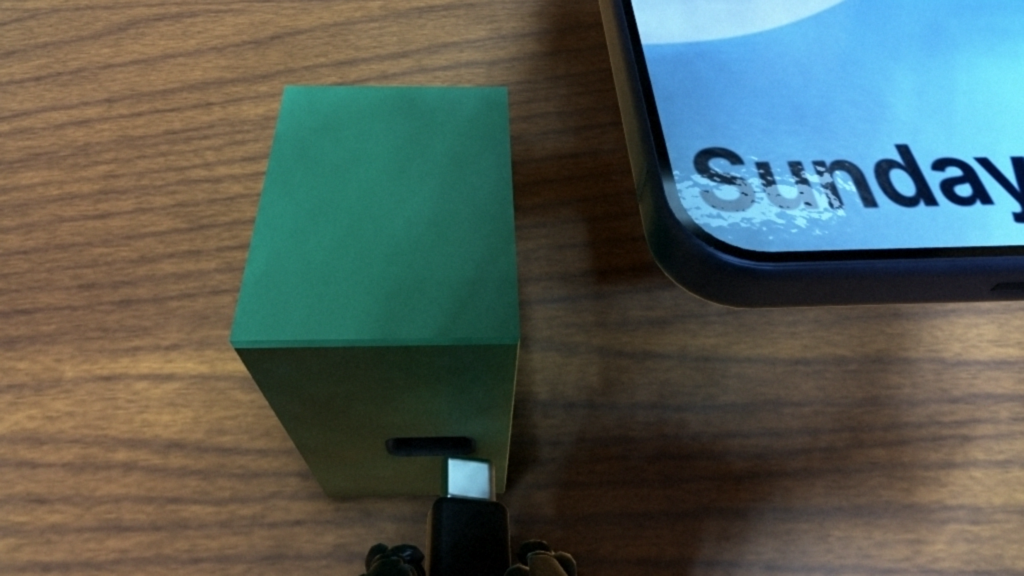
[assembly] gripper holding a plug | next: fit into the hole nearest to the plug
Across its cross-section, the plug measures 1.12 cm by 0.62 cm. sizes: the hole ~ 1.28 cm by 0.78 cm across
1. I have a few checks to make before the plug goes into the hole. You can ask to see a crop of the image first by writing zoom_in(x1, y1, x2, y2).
zoom_in(340, 336, 580, 576)
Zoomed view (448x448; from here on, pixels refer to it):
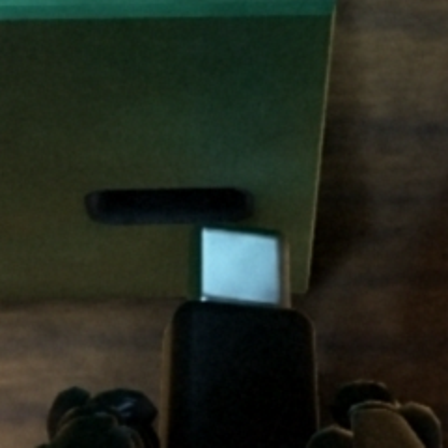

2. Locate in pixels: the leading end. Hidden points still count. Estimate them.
(238, 228)

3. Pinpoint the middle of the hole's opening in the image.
(170, 206)

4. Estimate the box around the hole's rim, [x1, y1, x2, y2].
[88, 187, 247, 224]

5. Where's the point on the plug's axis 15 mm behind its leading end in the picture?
(239, 410)

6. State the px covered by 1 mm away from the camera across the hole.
4.3

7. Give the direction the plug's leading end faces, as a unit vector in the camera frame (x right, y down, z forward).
[-0.05, -0.72, 0.69]

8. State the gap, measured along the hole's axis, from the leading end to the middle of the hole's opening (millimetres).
2.5 mm

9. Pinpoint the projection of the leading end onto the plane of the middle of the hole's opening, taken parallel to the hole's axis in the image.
(238, 198)

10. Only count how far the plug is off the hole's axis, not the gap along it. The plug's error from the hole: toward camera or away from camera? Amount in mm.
Toward camera, 1.7 mm.

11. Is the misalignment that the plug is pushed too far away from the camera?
No

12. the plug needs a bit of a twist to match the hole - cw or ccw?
ccw

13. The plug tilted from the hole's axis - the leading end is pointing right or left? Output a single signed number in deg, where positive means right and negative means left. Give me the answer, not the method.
0

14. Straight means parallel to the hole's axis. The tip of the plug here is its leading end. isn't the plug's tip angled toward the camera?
no

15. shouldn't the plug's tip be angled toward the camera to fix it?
yes
